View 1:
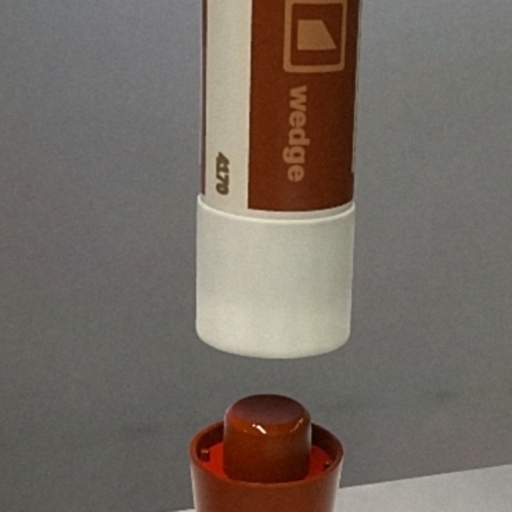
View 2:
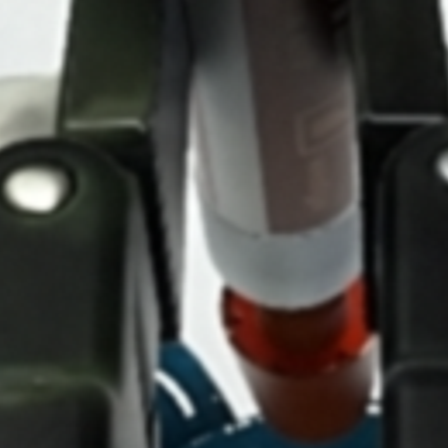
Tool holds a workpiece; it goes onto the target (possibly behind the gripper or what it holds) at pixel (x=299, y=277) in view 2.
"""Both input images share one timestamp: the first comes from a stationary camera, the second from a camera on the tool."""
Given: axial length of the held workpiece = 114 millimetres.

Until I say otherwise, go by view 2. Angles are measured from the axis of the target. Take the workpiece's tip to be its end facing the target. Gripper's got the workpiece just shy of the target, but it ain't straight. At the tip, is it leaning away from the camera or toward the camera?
Away

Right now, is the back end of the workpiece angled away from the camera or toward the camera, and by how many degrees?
Toward the camera, 5 degrees

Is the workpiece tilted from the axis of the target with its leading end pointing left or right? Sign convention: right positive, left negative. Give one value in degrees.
-1

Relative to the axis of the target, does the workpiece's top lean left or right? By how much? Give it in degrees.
right, 1 degree

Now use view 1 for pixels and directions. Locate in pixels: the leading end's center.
x=273, y=333

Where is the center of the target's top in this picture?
x=268, y=409

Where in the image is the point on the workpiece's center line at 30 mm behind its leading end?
x=280, y=83

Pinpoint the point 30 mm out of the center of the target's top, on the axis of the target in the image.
x=274, y=175

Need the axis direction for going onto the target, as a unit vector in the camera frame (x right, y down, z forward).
[-0.10, 0.90, 0.43]

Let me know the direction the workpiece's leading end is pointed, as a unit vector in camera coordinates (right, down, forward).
[-0.09, 0.93, 0.36]

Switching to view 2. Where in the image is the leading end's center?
x=290, y=231

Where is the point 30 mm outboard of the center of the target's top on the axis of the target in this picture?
x=280, y=128

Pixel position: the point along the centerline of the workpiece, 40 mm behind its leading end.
x=271, y=36

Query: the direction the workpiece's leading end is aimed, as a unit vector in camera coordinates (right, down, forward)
[0.03, 0.44, 0.90]

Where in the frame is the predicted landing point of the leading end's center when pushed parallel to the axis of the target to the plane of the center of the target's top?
x=296, y=278

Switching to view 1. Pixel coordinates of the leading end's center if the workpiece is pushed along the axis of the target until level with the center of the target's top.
x=271, y=409

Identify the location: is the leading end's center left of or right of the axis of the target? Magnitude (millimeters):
right, 0.4 mm

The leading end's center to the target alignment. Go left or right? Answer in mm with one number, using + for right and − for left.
-0.4
